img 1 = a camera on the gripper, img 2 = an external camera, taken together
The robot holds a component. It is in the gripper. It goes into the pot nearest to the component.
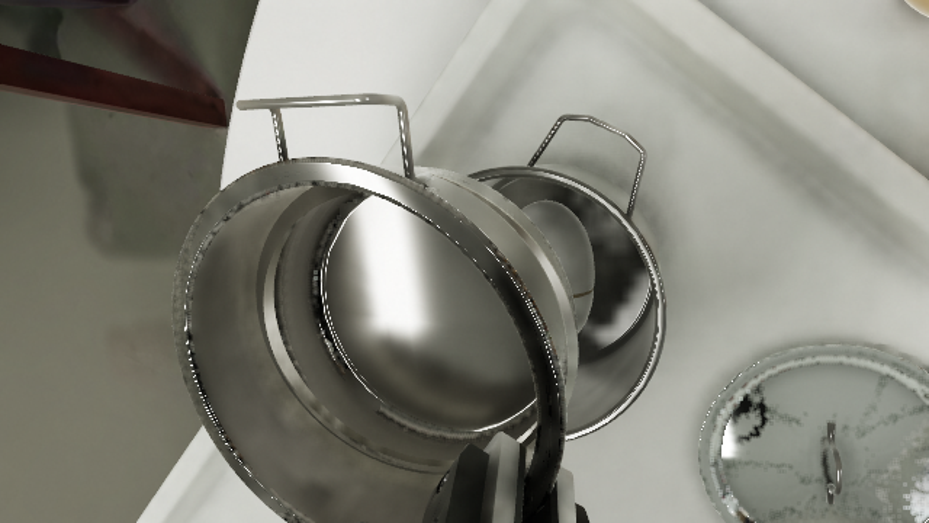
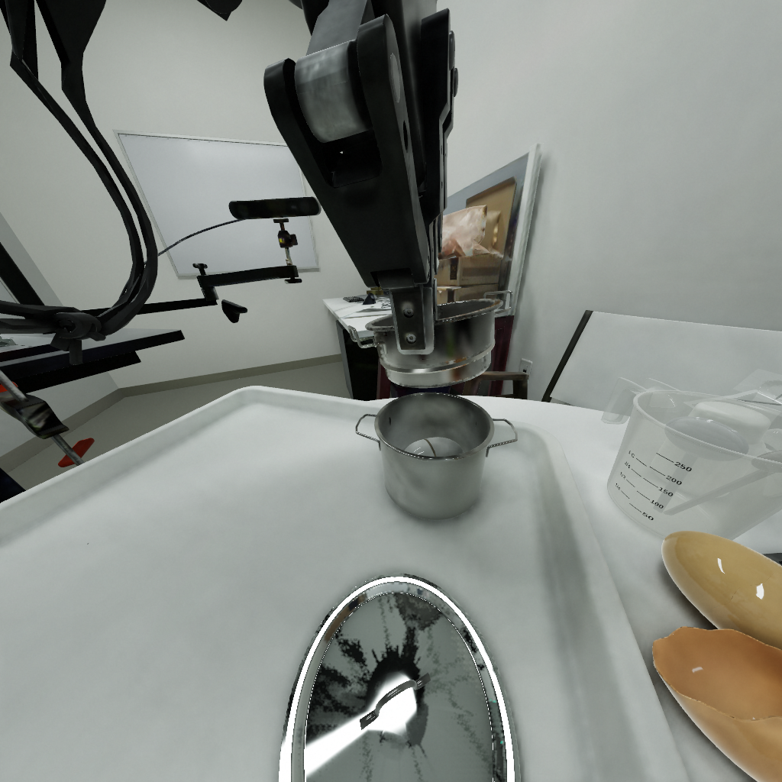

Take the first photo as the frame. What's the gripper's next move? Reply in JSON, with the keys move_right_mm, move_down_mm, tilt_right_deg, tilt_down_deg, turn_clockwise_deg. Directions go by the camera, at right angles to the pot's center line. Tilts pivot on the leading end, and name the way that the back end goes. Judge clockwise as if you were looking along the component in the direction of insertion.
{"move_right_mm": 14.6, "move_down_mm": 10.2, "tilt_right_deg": 5, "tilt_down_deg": -6, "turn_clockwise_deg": 0}
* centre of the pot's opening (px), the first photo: (515, 311)
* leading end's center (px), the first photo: (435, 310)
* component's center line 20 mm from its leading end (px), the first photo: (402, 339)
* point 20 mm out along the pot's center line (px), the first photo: (500, 330)
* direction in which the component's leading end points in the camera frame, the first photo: [0.38, -0.30, 0.87]
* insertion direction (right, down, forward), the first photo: [0.31, -0.21, 0.93]
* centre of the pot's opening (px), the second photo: (431, 418)
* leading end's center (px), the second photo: (436, 368)
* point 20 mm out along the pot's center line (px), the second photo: (432, 397)
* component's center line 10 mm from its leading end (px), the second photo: (434, 356)
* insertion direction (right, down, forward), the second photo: [0.06, 0.89, 0.45]
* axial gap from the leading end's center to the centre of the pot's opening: 37.5 mm
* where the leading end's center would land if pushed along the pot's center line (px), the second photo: (435, 407)
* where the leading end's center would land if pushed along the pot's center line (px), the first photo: (474, 279)

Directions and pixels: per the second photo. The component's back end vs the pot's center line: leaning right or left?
left
